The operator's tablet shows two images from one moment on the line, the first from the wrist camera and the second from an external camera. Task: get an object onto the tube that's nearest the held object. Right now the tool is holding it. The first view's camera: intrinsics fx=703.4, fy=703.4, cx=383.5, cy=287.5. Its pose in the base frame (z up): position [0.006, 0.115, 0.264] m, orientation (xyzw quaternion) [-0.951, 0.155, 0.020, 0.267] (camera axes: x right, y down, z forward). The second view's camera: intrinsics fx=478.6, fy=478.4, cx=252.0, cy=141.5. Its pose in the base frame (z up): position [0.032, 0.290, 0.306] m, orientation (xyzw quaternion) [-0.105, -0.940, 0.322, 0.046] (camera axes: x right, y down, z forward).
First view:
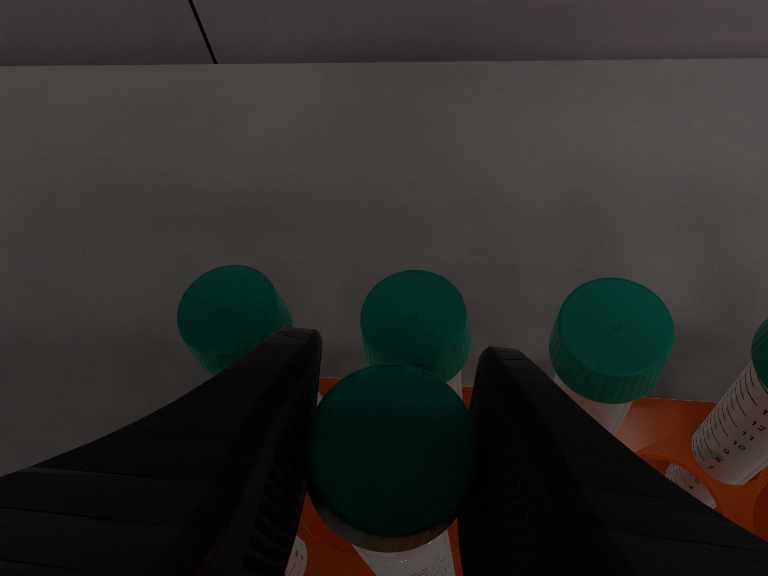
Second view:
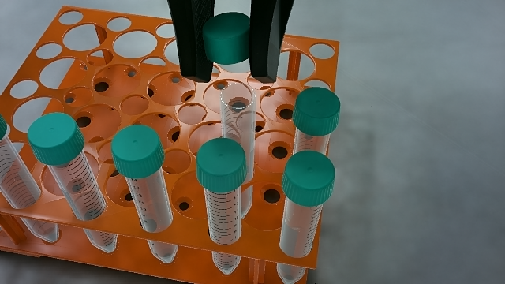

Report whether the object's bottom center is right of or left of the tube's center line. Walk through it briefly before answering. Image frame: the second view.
Bottom at [231, 48], tube at [238, 95]
Gap along the axis ≈ 26.9 mm
Pushed straight on, it lands at [232, 94]
Its miss has a component of 5.5 px left
Scale that way ≈ 2.22 px/mm
Offset = 5.5 / 2.22 = 2.5 mm
Answer: Left
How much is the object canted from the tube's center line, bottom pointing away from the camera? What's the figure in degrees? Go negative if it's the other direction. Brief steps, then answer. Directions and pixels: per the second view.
If it were straight, the object would be seen about 49° from end-on
It's seen about 56° from end-on
Its tail end leans 56 - 49 = 7° away from the camera, so its bottom points toward the camera
Answer: -7
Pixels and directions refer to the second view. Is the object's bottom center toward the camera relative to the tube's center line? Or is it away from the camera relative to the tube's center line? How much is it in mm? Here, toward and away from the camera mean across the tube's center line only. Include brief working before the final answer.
The second view: bottom at [231, 48], tube at [238, 95]
The first view: bottom at [388, 463], tube at [391, 510]
Let g be the gap along the axis, d the offset away from the second view's camera, and s the offset to the right in the second view
s ≈ -2.5 mm
In the second view it looks 18.9 mm out along the axis: 0.69 g + 0.73 d + 0.01 s = 18.9
In the first view it looks 5.2 mm out along the axis: 0.25 g - 0.91 d + 0.34 s = 5.2
Solving: g = 26.7 mm, d = 0.7 mm
Answer: 0.7 mm away
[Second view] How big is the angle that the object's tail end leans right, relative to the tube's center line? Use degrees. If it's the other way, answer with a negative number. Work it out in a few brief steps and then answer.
Bottom at [231, 48]
10 mm back along its center line: [227, 27]
If it were straight, that would be at [231, 29]
The difference has a component of 3.9 px left
At about 2.57 px/mm, that's 3.9 / 2.57 = 1.5 mm
Its tail end leans asin(1.5 / 10) = 9° that way, so its bottom points right
Answer: -9
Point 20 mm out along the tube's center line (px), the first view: [375, 476]
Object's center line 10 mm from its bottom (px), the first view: [392, 446]
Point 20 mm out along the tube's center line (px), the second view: [237, 62]
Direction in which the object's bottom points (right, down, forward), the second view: [0.14, 0.69, 0.71]
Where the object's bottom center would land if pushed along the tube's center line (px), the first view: [407, 511]
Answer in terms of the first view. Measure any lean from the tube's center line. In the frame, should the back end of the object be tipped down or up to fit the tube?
up
